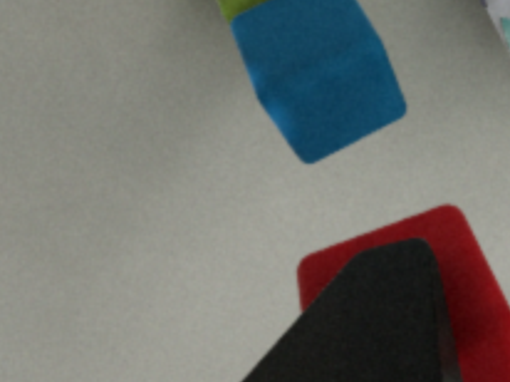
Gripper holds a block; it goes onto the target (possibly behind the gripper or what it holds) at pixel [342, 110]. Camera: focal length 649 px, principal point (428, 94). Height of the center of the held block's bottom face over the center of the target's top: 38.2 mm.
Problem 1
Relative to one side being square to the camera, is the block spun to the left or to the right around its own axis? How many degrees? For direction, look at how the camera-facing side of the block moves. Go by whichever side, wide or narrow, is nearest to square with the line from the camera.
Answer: Left, 3 degrees
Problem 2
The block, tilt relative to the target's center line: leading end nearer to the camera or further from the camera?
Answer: Further
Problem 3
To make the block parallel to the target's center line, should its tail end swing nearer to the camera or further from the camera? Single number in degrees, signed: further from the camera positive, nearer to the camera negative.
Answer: 21
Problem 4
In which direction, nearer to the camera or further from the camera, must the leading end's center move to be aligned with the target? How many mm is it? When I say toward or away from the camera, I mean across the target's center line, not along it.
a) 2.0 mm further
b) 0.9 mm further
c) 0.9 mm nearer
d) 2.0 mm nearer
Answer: a
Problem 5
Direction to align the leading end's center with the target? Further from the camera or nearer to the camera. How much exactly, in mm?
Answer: Further, 2.0 mm
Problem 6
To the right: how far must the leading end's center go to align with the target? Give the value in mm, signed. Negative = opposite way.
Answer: 4.5
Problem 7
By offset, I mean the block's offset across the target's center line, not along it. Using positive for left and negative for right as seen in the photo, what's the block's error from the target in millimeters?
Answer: +4.5 mm
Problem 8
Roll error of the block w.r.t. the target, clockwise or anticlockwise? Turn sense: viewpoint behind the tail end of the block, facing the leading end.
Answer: Clockwise
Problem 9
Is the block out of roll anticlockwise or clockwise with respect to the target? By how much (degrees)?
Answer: Clockwise, 6 degrees
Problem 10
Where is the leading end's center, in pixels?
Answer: (395, 278)
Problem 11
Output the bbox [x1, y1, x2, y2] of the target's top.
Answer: [260, 42, 410, 170]
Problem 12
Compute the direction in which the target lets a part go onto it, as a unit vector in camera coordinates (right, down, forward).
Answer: [-0.43, -0.67, 0.61]
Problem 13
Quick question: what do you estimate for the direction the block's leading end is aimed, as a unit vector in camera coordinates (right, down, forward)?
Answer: [-0.25, -0.45, 0.86]
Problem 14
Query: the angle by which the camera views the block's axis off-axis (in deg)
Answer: 44 degrees
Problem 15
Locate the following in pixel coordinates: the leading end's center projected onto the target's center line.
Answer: (422, 270)
